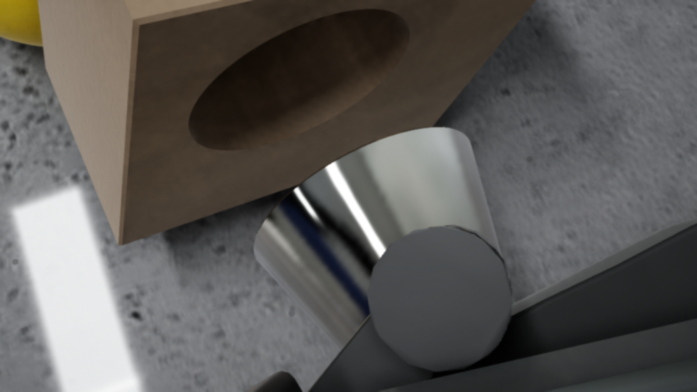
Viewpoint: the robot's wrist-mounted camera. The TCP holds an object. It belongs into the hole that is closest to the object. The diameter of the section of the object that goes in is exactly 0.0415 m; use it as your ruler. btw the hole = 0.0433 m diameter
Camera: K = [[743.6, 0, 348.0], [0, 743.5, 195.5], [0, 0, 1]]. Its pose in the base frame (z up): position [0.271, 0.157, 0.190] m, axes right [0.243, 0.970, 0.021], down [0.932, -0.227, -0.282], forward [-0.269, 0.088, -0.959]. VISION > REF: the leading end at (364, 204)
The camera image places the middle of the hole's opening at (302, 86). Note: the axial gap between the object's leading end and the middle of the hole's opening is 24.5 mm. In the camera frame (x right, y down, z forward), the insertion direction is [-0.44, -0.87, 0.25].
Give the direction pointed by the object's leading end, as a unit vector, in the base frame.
[-0.96, -0.21, -0.16]
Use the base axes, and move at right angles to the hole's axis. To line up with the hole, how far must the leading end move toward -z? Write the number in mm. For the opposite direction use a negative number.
0
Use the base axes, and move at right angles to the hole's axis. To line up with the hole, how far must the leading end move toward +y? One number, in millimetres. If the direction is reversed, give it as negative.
0
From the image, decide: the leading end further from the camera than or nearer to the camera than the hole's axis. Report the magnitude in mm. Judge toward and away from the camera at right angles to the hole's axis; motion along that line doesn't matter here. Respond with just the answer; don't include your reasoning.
0 mm
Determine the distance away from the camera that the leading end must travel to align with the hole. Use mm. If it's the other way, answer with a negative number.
0
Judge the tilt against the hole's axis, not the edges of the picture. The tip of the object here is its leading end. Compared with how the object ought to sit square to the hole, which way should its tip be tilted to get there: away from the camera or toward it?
Toward it
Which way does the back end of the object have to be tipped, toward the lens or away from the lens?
Away from the lens
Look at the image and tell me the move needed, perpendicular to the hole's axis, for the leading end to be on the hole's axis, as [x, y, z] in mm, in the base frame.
[0.1, -0.5, 0.3]
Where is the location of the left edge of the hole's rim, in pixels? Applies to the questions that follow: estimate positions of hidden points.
(195, 141)
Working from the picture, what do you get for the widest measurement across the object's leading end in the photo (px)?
244 px
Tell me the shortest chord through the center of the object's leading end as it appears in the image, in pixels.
93 px
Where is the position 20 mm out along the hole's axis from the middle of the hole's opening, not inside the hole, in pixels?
(351, 182)
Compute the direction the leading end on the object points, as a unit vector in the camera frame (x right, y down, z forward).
[-0.44, -0.80, 0.40]
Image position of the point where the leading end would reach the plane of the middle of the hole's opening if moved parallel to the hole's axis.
(304, 86)
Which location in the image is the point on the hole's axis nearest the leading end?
(362, 204)
